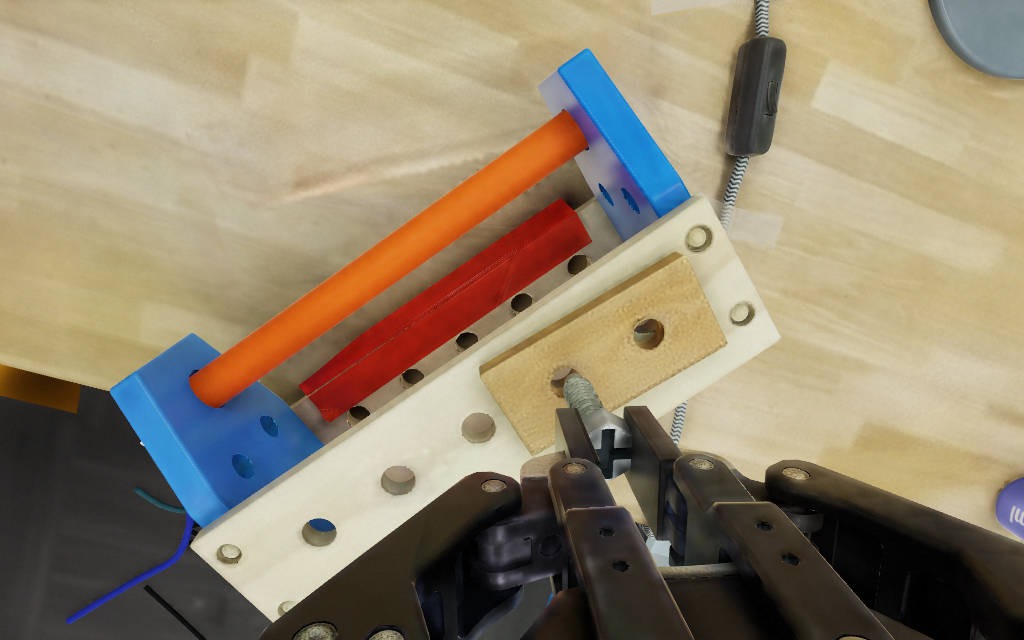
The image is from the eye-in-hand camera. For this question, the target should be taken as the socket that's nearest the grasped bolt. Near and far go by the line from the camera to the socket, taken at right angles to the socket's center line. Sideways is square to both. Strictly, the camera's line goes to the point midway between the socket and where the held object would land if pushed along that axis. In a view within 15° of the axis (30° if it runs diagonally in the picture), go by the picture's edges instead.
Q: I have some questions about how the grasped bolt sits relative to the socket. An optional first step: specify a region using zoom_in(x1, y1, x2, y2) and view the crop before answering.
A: zoom_in(510, 320, 630, 440)
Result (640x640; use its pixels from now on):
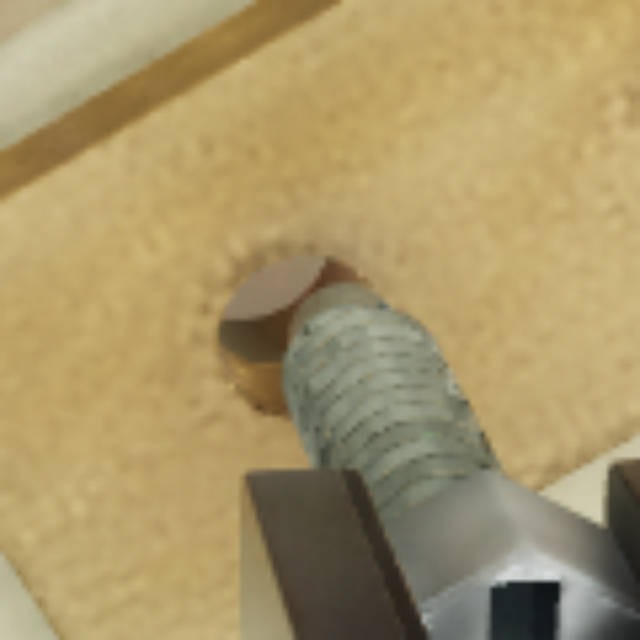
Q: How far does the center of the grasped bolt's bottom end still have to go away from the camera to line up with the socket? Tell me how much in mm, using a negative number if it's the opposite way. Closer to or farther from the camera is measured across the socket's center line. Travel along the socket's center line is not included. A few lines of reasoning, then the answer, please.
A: Leading end at (340,328), socket at (302,337)
Gap along the axis ≈ 5.4 mm
Pushed straight in, it lands at (324,298)
Its miss has a component of 24.1 px nearer to the camera
Scale that way ≈ 12.64 px/mm
Offset = 24.1 / 12.64 = 1.9 mm
So: 1.9
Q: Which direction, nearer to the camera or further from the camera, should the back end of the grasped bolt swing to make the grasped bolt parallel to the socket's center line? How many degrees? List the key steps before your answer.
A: If it were straight, the grasped bolt would be seen about 26° from end-on
It's seen about 26° from end-on
Its back end leans 26 - 26 = 0°
So: 0 deg
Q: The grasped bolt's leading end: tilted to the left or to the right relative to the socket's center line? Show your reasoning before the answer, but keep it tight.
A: Leading end at (340,328)
30 mm back along its center line: (433,530)
If it were straight, that would be at (446,520)
The difference has a component of 15.9 px to the left
At about 16.53 px/mm, that's 15.9 / 16.53 = 1.0 mm
Its back end leans asin(1.0 / 30) = 2° that way, so its leading end points to the right
So: Right
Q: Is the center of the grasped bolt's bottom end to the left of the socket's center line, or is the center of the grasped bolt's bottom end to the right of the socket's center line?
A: Right
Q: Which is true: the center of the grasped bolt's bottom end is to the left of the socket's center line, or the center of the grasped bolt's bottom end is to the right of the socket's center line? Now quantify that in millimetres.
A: 2.7 mm right
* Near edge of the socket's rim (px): (265,268)
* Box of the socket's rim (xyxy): [218, 258, 384, 415]
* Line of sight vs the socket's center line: 26 deg
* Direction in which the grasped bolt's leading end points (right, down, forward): [-0.08, -0.30, 0.95]
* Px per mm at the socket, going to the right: 13.9
